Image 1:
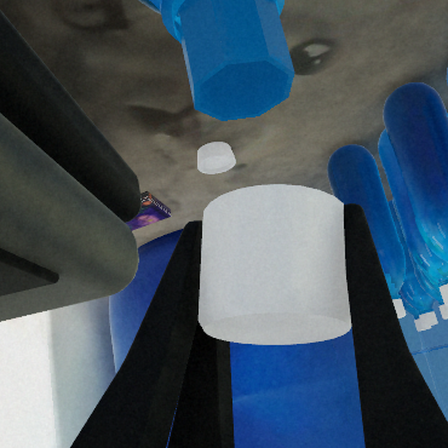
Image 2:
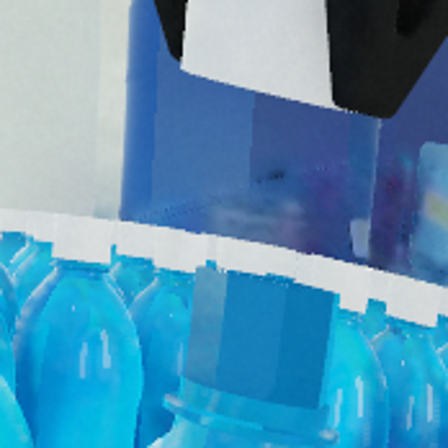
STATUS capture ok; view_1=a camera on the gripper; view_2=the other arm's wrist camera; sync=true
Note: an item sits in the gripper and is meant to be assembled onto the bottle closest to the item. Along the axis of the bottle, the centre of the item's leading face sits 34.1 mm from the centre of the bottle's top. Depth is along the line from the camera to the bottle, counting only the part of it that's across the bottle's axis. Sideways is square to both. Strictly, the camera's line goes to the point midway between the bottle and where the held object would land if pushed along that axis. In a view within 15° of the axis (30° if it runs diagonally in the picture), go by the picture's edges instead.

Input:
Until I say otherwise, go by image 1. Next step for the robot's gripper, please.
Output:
Swing the item's rear end 11° right and 6° away from the camera, pivoting on its leading end. Move the item 2.4 mm away from the camera. Then guide it straight on.
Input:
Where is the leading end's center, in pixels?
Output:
(275, 219)
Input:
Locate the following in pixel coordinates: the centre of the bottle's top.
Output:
(243, 91)
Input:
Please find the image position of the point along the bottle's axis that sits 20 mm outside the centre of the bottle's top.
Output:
(261, 165)
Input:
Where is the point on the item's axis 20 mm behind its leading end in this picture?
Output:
(276, 310)
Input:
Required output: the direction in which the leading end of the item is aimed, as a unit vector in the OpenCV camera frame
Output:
[-0.01, -0.92, 0.38]
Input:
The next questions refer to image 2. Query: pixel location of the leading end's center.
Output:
(274, 88)
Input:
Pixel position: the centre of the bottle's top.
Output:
(269, 278)
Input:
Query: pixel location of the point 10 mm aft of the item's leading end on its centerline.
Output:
(281, 33)
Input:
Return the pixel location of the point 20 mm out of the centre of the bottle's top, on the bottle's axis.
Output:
(280, 168)
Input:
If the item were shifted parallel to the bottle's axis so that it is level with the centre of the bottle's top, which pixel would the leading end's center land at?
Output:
(258, 276)
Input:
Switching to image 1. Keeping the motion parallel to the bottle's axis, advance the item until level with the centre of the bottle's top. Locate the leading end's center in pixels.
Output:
(243, 85)
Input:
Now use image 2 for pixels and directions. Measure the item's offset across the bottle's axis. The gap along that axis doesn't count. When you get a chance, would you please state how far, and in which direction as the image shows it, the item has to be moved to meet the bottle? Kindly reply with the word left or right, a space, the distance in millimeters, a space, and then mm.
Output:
right 1.9 mm
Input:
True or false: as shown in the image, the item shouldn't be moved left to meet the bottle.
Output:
True
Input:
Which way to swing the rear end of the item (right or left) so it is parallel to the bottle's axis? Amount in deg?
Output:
left, 4°
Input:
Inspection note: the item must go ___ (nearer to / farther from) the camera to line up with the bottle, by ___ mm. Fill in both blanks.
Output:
Farther from, 1.6 mm
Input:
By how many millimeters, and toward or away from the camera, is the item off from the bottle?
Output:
1.6 mm toward the camera.
